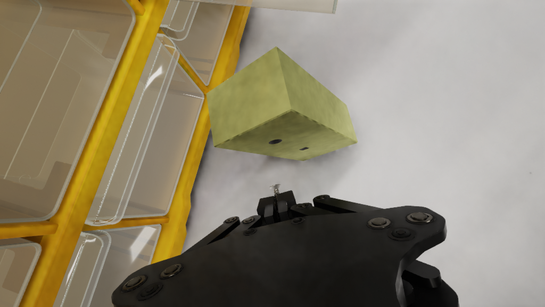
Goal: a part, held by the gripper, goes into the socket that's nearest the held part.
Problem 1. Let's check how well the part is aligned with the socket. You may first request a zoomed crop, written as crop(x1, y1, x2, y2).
crop(220, 110, 320, 210)
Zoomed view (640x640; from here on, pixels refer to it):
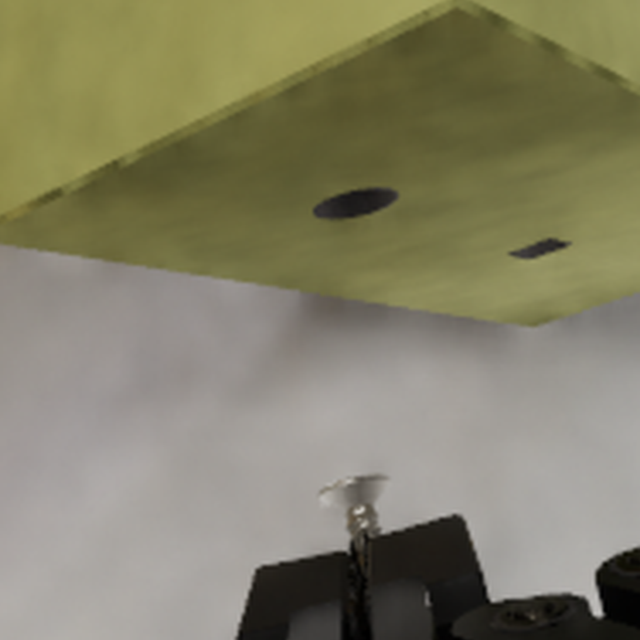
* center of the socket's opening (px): [356, 203]
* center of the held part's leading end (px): [354, 485]
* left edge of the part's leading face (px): [318, 493]
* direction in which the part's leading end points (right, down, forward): [-0.21, -0.91, 0.35]
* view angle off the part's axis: 77°
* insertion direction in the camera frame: [-0.20, -0.95, 0.25]
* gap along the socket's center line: 2.7 cm
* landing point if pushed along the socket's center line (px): [297, 207]
